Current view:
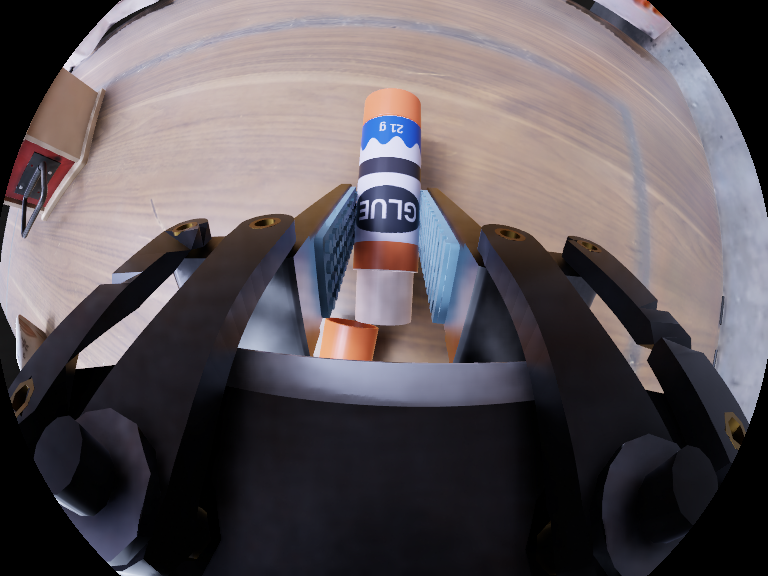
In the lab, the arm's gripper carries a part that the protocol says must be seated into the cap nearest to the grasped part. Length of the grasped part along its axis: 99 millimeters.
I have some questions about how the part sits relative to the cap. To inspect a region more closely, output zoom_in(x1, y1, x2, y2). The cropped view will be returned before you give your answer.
zoom_in(170, 100, 500, 430)
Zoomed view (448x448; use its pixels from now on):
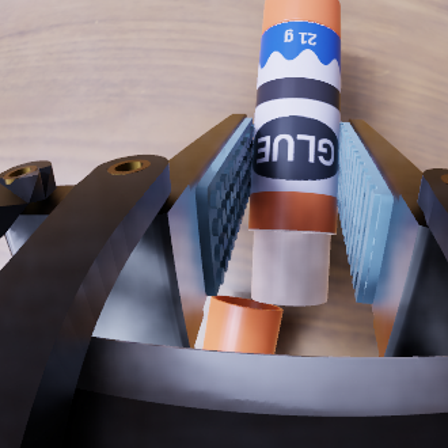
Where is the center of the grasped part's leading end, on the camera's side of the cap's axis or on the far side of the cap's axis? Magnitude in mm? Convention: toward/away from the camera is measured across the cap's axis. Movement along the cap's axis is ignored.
Hard to tell from this view: probably between 32.0 mm to the camera's side and 16.0 mm to the camera's side. I'd look again from closer, or from another side.
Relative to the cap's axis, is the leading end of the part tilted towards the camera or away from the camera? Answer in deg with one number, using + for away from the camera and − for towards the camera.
+4
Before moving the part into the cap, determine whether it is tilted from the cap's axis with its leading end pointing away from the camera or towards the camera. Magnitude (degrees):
Away, 4 deg
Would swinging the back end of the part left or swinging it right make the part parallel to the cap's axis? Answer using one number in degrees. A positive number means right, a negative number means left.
+8
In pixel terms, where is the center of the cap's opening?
[247, 302]
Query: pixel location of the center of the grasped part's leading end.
[289, 299]
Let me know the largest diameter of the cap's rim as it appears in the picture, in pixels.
65 px
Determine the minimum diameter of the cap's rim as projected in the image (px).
8 px
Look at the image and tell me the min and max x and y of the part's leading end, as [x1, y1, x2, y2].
[251, 293, 327, 306]
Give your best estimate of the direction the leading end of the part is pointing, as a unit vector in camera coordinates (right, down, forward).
[-0.05, 1.00, 0.05]
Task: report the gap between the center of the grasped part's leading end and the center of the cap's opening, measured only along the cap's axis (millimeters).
5.8 mm
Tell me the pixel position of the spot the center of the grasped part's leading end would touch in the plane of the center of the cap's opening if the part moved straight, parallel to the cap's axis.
[285, 317]
